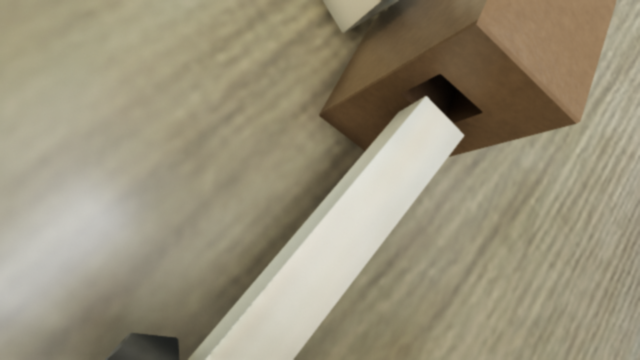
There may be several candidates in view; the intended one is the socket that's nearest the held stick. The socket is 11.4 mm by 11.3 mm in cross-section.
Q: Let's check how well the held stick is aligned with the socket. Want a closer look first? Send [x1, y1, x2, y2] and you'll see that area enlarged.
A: [290, 30, 570, 310]
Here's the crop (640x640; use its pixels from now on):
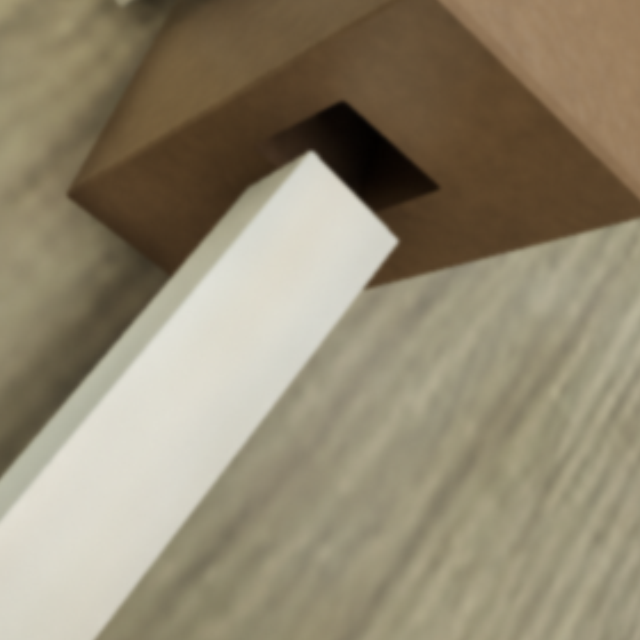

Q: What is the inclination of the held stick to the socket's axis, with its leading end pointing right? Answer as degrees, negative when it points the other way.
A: 12

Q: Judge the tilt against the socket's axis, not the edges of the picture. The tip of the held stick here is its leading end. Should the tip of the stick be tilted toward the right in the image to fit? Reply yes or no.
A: no

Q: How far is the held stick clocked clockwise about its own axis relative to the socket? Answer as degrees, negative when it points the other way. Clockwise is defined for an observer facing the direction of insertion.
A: -7

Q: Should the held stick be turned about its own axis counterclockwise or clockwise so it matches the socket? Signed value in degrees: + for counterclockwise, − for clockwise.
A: -7

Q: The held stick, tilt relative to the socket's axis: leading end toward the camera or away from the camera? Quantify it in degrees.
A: 0°

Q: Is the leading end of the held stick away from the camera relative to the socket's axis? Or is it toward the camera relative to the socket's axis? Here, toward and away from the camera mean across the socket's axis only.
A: Away

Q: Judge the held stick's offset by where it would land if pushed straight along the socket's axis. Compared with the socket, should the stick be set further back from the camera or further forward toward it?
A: Further forward
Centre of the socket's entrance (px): (343, 166)
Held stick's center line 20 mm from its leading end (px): (179, 388)
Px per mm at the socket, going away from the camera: 7.4
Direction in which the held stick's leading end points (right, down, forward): [0.62, -0.72, 0.31]
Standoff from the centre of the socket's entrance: 3 mm
